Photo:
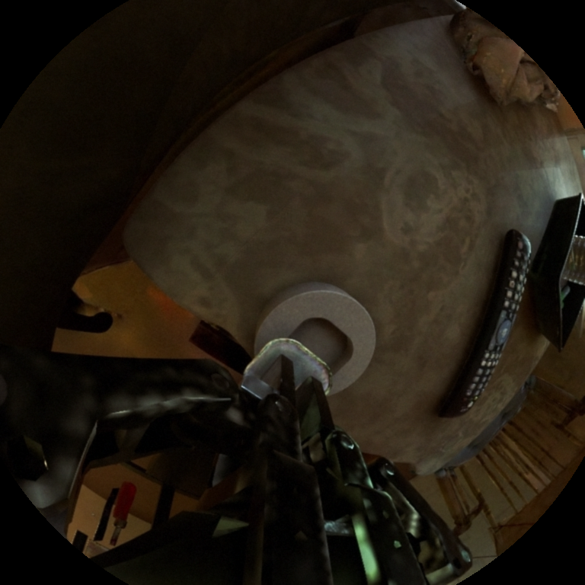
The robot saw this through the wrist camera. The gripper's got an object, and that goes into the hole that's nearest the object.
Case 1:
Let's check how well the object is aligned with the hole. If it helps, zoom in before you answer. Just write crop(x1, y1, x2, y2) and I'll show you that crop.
crop(150, 230, 390, 470)
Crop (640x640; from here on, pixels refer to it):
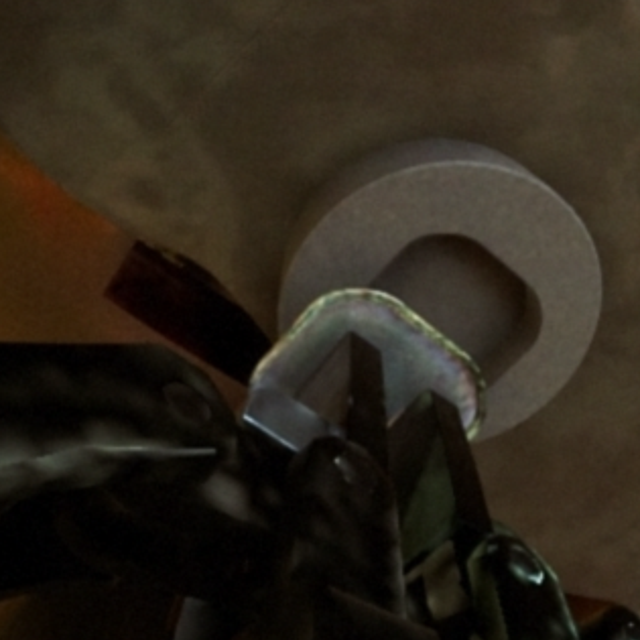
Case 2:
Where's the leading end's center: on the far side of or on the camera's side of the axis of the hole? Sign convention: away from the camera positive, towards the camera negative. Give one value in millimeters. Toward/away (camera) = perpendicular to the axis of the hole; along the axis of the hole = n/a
-6.8
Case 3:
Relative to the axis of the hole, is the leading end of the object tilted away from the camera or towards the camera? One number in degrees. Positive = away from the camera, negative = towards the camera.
12
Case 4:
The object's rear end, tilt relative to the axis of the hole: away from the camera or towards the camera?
Towards
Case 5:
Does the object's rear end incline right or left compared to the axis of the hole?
Right
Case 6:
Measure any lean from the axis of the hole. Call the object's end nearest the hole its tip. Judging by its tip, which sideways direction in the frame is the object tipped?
Left
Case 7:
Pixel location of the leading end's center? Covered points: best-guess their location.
(368, 398)
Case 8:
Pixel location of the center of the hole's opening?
(448, 325)
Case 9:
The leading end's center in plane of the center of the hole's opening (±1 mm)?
No
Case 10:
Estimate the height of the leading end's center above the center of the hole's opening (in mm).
28.5 mm
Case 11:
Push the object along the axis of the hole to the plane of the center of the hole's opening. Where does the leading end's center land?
(357, 324)
